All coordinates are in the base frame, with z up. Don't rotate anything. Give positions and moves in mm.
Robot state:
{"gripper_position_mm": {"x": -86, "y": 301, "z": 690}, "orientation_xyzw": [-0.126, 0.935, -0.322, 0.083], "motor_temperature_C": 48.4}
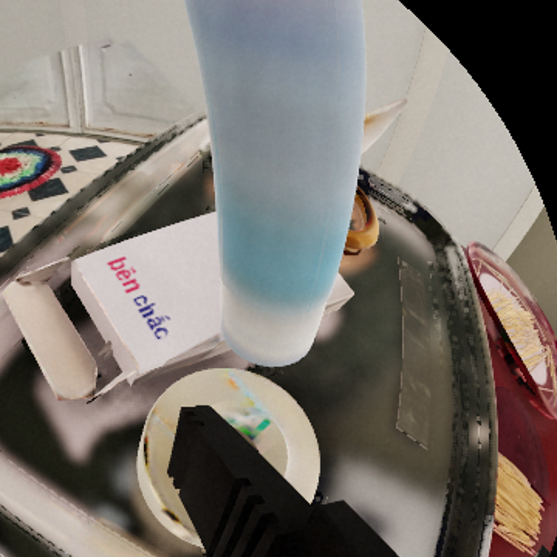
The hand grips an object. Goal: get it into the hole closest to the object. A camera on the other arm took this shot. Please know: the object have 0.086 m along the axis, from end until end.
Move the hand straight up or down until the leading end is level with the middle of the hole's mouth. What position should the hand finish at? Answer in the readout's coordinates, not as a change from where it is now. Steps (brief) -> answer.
Now at {"x": -86, "y": 301, "z": 690}
Move by {"x": 0, "y": 0, "z": -25}
x: -86 + 0 = -86
y: 301 + 0 = 301
z: 690 - 25 = 665
=> {"x": -86, "y": 301, "z": 665}
